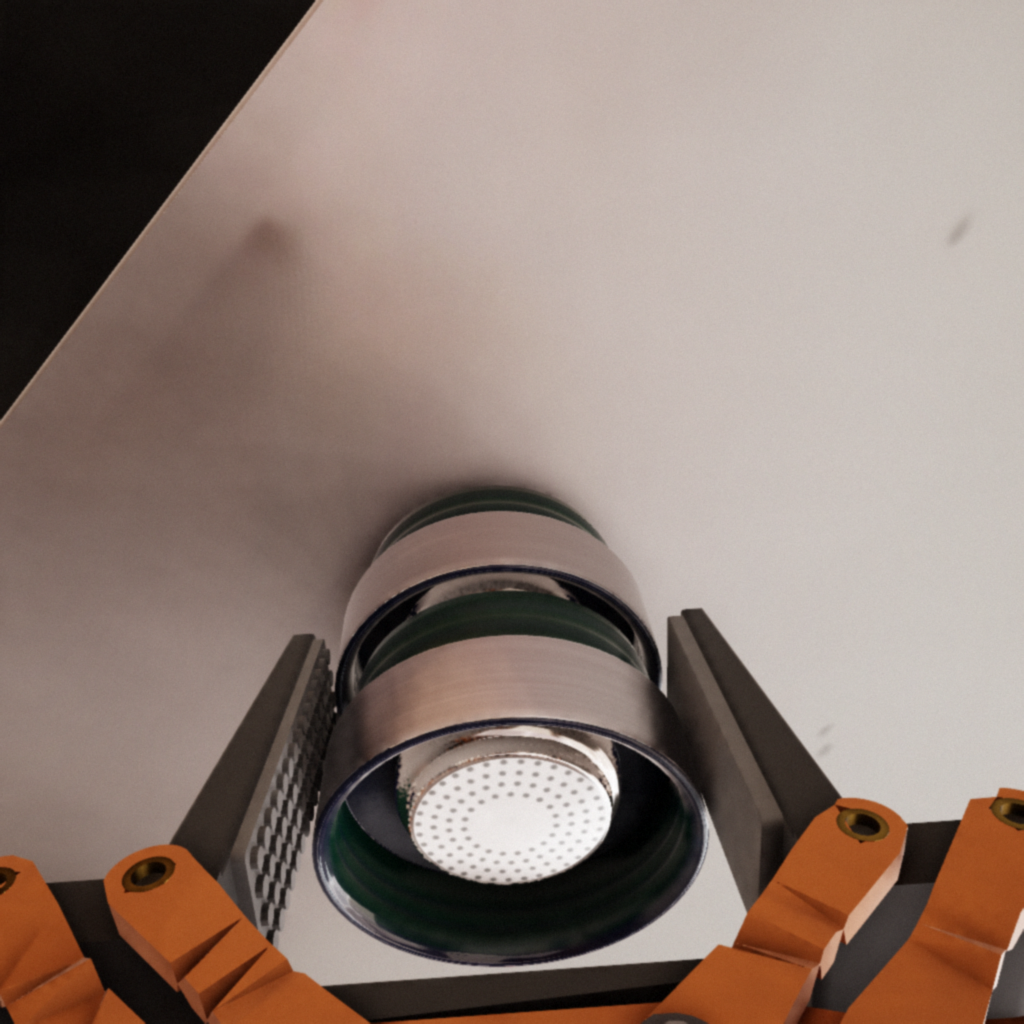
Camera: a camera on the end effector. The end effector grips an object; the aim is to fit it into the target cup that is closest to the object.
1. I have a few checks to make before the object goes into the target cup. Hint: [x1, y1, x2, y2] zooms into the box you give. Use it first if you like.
[130, 410, 670, 950]
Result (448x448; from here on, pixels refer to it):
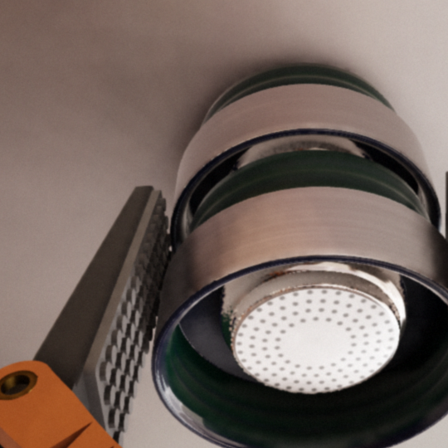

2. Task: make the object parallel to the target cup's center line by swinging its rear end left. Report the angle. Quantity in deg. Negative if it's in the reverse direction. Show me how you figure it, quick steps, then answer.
Leading end at (309, 241)
30 mm back along its center line: (315, 343)
If it were straight, that would be at (317, 342)
The difference has a component of 1.8 px left
At about 4.65 px/mm, that's 1.8 / 4.65 = 0.4 mm
Its rear end leans asin(0.4 / 30) = 1° that way, so its leading end points right
Answer: -1

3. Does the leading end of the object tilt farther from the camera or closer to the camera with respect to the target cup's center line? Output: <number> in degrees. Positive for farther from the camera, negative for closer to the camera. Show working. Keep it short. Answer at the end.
If it were straight, the object would be seen about 45° from end-on
It's seen about 46° from end-on
Its rear end leans 46 - 45 = 1° farther from the camera, so its leading end points closer to the camera
Answer: -1

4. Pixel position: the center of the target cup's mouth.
(307, 238)

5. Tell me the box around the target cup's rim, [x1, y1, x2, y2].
[176, 134, 434, 324]

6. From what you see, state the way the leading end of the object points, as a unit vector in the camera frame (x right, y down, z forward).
[-0.05, -0.55, 0.83]

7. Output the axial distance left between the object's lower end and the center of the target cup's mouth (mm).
0.9 mm

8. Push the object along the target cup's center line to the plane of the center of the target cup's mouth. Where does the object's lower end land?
(309, 239)

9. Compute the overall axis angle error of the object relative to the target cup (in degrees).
1°
